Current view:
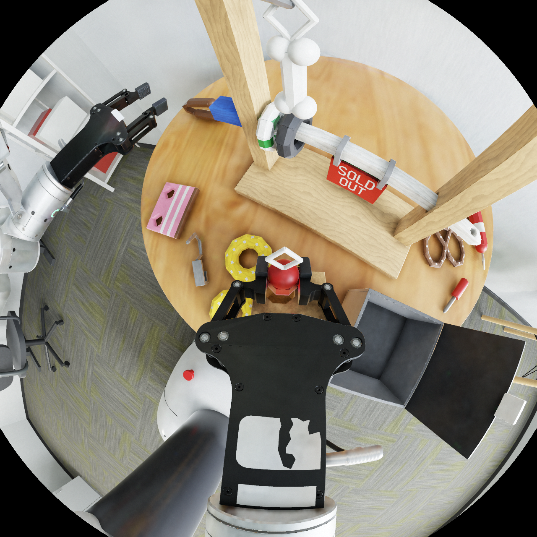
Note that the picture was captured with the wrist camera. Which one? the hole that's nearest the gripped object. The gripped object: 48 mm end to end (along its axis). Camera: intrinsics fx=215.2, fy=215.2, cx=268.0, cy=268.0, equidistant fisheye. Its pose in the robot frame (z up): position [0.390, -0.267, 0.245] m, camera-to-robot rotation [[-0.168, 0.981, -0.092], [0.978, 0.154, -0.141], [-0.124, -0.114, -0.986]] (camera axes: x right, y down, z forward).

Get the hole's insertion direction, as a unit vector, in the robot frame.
[0.58, 0.00, -0.82]
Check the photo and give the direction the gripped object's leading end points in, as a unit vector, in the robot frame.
[0.33, -0.02, -0.94]
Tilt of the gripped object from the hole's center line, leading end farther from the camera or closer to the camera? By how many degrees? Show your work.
If it were straight, the gripped object would be seen about 38° from end-on
It's seen about 22° from end-on
Its back end leans 38 - 22 = 16° closer to the camera, so its leading end points farther from the camera
=> 16° farther
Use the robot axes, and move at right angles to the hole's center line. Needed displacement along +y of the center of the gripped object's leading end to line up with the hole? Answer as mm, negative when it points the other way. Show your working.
Move right ≈ -1.7 mm, along [-0.09, 0.99, -0.07]
Move farther from the camera ≈ -4.8 mm, along [-0.81, -0.12, -0.57]
y: -1.7 × 0.99 + -4.8 × -0.12 = -1.1 mm
=> -1.1
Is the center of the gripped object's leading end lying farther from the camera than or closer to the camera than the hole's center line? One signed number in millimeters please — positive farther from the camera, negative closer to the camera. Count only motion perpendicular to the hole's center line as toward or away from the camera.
+4.8
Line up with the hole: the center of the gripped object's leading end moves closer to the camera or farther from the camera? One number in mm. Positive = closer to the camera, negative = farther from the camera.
+4.8
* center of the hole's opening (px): (279, 290)
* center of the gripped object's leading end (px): (282, 281)
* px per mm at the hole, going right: 1.3
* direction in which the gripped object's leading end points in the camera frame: [0.04, 0.43, 0.90]
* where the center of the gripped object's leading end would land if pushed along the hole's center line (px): (282, 285)
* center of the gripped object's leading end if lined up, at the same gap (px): (280, 286)
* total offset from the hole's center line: 5.0 mm
